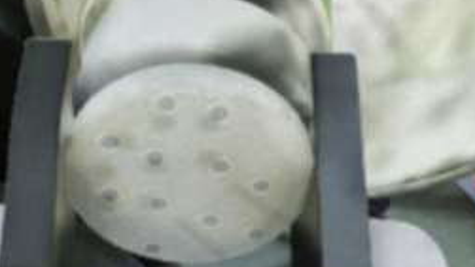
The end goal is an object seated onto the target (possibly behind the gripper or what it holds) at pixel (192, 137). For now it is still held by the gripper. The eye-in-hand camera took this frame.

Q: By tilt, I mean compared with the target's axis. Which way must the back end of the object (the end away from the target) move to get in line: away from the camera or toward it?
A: Away from the camera

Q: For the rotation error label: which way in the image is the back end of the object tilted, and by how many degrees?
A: Right, 5°

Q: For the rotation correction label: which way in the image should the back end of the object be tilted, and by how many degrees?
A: Left, 5°

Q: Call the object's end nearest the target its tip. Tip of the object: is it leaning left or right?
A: Left.
